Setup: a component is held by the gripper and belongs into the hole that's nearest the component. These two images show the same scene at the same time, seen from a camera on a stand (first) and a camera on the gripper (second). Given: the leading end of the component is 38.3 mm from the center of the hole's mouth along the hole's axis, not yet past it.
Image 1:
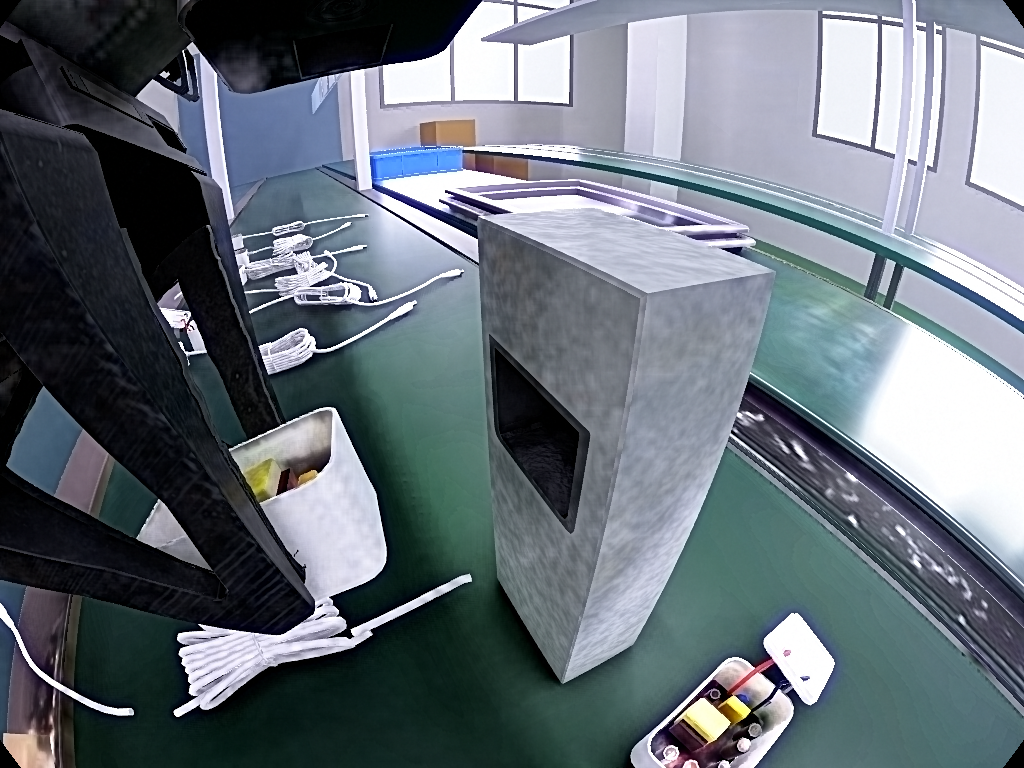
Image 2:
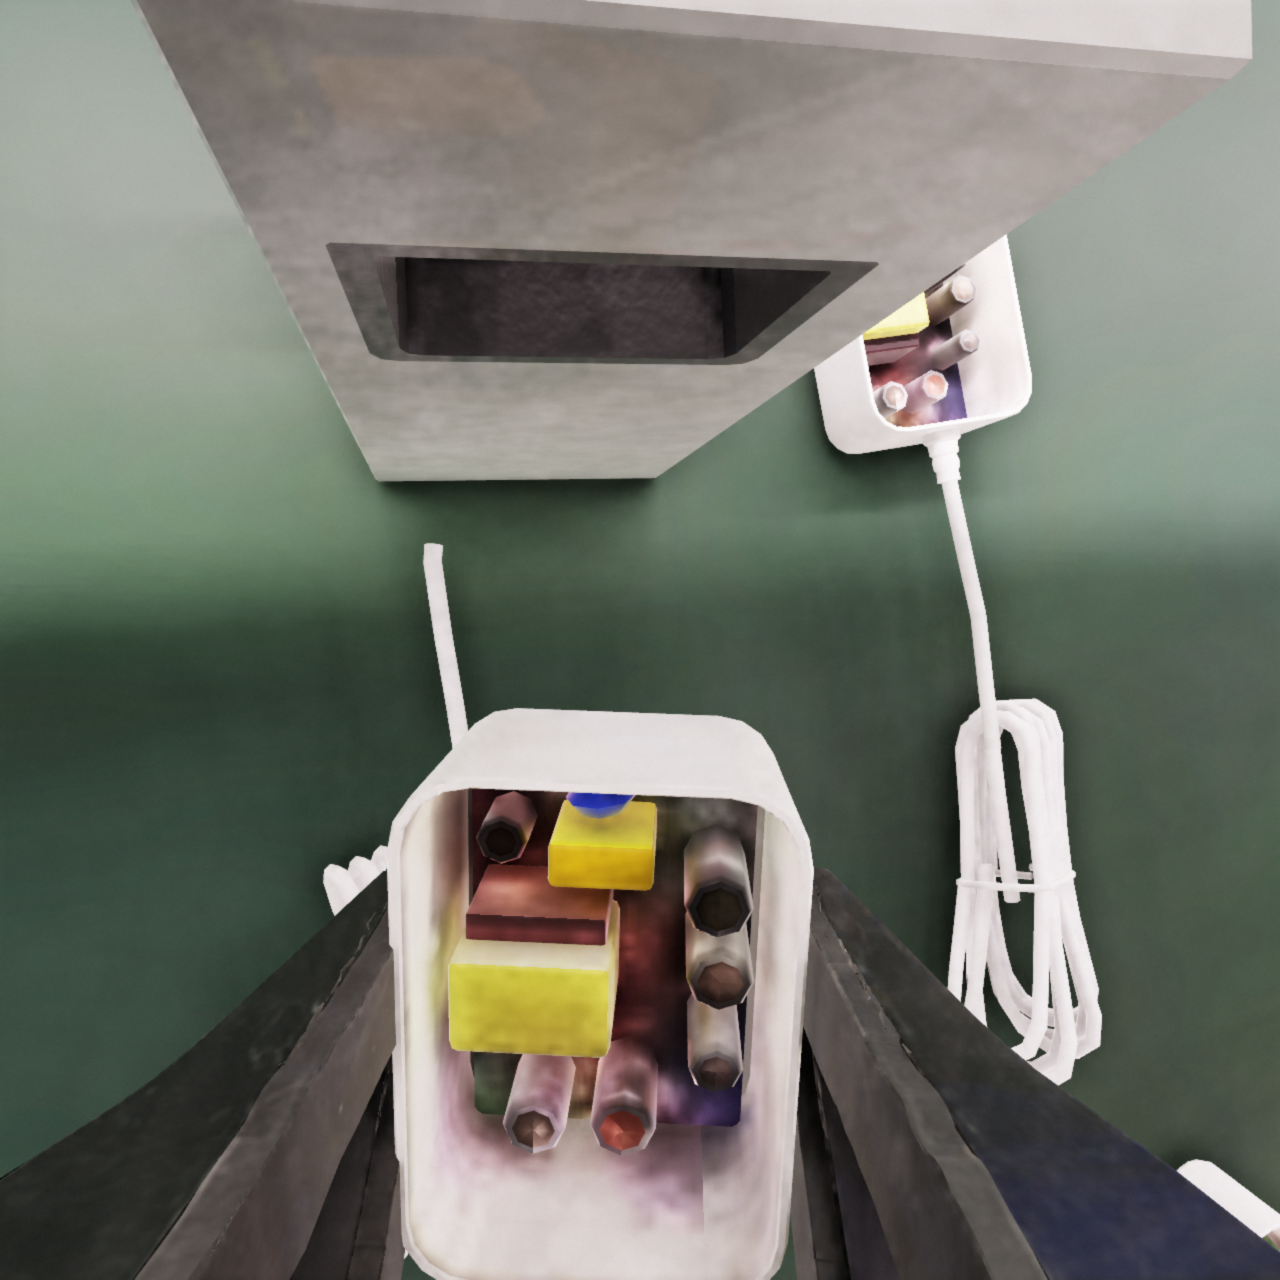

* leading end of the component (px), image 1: [362, 479]
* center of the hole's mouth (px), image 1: [530, 433]
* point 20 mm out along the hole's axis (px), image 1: [446, 460]
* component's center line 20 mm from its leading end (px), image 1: [279, 514]
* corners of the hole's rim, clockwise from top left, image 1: [494, 347], [579, 433], [568, 525], [498, 432]
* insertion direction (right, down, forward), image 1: [0.89, -0.25, 0.37]
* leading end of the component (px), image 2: [610, 735]
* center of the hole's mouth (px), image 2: [589, 317]
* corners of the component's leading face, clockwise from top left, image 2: [481, 695], [756, 706], [781, 788], [418, 774]
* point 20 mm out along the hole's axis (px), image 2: [598, 535]
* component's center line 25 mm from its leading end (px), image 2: [605, 984]
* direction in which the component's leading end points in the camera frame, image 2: [0.03, -0.98, -0.20]
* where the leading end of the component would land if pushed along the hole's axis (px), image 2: [593, 310]
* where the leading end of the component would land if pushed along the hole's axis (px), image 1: [530, 426]
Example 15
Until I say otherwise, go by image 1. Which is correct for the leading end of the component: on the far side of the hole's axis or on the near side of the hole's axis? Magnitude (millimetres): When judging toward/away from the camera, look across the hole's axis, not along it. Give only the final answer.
1 mm to the near side
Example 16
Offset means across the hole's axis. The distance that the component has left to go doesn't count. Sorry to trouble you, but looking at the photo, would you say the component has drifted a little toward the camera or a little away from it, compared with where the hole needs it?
toward
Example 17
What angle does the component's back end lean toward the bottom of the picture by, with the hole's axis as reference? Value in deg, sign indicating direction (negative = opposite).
+6.4
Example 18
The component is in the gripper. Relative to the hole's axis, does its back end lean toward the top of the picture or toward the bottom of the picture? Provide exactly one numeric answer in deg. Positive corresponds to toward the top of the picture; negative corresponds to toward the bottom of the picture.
-6.4
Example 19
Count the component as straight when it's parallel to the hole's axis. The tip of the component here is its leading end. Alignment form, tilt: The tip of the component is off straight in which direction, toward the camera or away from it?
The tip is off straight by 8.6° toward the camera.
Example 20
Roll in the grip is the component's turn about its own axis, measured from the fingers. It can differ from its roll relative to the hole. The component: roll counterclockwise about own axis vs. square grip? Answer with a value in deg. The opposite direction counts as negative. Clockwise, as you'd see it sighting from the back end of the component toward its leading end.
+3.3
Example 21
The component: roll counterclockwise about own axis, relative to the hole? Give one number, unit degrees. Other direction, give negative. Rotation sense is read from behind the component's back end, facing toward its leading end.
+13.8
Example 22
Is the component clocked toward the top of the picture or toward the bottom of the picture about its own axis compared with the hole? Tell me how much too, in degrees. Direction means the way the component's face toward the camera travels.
13.8 degrees up
